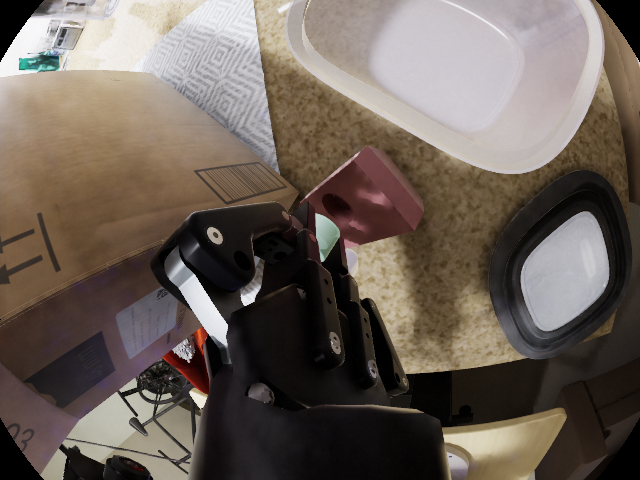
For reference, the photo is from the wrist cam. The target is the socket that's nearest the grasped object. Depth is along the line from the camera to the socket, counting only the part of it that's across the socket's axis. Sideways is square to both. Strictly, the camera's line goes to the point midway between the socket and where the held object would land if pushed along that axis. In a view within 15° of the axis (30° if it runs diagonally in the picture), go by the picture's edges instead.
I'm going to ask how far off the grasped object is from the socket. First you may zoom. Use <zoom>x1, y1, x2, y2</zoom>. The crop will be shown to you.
<zoom>260, 160, 360, 260</zoom>
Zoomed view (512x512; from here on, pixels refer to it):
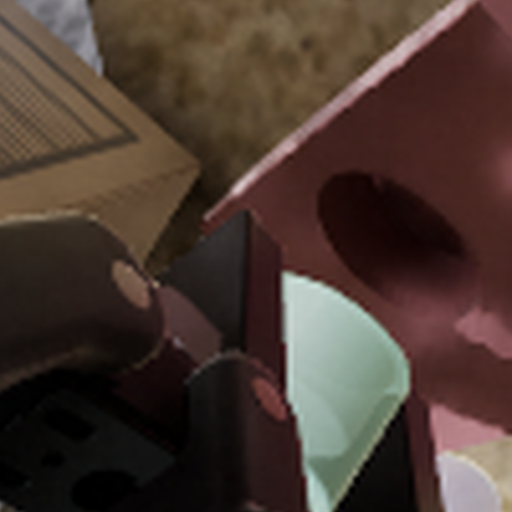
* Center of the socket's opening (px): (396, 248)
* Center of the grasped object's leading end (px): (328, 337)
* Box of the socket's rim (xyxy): [317, 171, 480, 321]
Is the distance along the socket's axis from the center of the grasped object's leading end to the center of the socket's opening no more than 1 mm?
No
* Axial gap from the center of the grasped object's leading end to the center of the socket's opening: 17.7 mm
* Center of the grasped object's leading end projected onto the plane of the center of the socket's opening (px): (405, 247)
